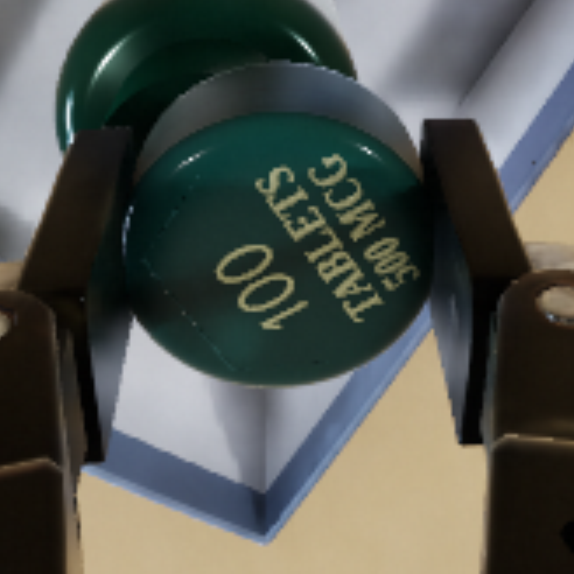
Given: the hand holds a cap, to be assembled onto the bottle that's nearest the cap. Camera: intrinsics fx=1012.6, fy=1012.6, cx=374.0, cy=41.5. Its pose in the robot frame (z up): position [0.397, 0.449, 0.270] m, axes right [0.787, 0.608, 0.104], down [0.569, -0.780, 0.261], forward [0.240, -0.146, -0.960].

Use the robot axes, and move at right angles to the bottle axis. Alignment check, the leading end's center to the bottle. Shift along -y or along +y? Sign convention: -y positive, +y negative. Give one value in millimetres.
6.4
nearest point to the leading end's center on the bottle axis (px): (199, 192)

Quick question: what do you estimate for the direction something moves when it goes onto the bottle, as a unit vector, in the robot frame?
[0.00, 0.00, -1.00]
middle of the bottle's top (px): (201, 178)
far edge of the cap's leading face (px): (271, 310)

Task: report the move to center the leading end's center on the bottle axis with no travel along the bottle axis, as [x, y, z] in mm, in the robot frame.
[-9.0, -6.4, 0.0]
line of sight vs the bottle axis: 23°
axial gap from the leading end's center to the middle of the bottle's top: 4.7 mm

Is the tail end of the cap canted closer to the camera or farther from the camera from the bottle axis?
farther
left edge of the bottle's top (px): (88, 174)
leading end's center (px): (280, 191)
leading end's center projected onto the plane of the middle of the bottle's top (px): (279, 178)
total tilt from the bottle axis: 7°
